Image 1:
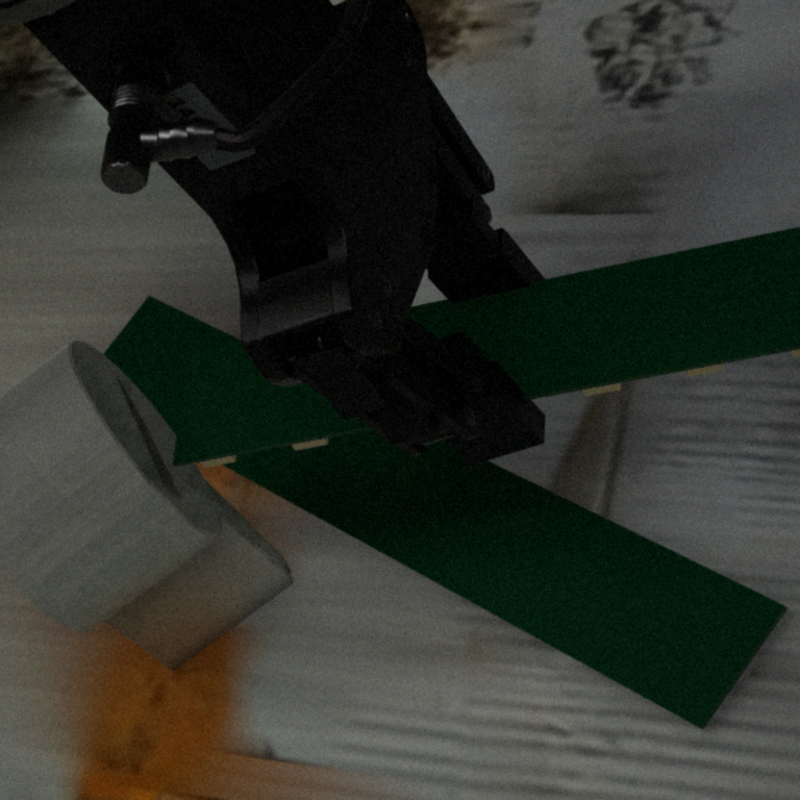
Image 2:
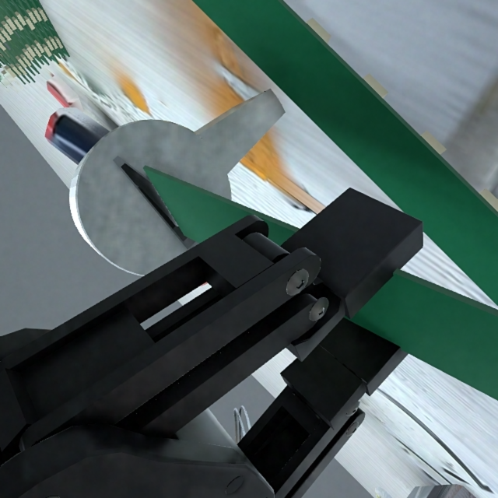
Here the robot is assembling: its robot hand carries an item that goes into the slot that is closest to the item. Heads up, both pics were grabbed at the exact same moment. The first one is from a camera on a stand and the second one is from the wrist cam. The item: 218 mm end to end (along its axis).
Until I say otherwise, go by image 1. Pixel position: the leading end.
(183, 411)
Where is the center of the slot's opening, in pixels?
(147, 436)
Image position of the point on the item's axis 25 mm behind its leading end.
(285, 391)
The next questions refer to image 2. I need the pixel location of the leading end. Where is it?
(167, 200)
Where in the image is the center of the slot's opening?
(159, 199)
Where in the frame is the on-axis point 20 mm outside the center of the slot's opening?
(175, 199)
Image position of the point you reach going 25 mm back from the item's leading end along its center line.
(220, 225)
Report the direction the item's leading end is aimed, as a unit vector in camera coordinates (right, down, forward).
[-0.72, -0.35, 0.60]
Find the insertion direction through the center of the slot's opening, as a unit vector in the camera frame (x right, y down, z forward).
[-0.42, -0.10, 0.90]
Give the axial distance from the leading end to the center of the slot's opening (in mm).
10
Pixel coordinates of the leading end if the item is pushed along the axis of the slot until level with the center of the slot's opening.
(160, 200)
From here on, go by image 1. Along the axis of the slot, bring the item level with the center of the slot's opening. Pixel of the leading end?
(148, 437)
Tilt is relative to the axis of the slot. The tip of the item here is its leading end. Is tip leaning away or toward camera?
away
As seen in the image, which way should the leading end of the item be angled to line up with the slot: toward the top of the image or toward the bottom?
bottom
